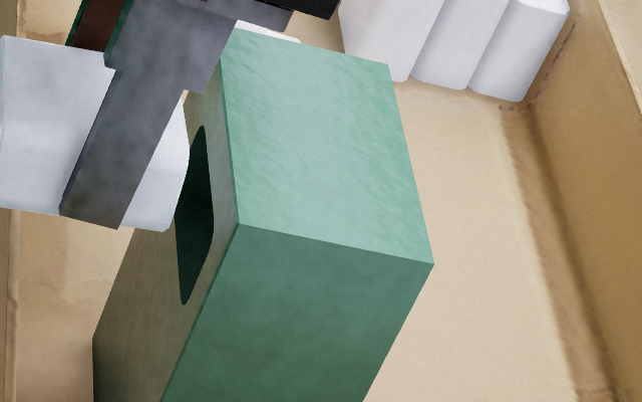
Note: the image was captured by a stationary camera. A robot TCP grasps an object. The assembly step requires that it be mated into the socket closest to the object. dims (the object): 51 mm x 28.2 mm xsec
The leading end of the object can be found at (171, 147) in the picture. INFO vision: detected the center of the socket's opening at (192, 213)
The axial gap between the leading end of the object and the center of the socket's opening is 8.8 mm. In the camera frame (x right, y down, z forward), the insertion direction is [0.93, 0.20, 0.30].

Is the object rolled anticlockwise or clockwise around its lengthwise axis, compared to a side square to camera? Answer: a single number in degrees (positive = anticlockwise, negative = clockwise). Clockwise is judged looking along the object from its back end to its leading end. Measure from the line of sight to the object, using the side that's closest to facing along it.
-32
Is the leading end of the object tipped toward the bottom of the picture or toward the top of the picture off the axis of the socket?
up
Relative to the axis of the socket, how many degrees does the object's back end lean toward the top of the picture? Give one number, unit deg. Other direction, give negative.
-3
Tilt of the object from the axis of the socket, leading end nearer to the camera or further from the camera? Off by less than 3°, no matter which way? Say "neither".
neither
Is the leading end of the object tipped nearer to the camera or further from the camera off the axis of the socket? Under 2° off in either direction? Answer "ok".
ok
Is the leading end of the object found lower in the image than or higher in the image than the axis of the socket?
higher
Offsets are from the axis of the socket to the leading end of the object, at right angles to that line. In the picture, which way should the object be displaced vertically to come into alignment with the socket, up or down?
Down
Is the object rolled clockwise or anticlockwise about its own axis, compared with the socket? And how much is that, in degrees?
5° anticlockwise
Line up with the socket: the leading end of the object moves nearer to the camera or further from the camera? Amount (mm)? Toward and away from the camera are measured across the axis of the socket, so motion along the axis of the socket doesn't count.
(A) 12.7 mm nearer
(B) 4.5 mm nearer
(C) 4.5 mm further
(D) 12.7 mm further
B
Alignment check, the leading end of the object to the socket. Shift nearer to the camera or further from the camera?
nearer
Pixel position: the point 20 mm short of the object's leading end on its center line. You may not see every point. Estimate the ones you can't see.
(100, 135)
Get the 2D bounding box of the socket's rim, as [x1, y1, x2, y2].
[172, 115, 215, 315]
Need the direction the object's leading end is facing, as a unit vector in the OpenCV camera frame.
[0.95, 0.15, 0.28]
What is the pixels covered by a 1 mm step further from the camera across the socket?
0.9
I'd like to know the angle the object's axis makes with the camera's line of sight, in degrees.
78
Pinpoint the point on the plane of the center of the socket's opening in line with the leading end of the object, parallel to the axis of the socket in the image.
(201, 153)
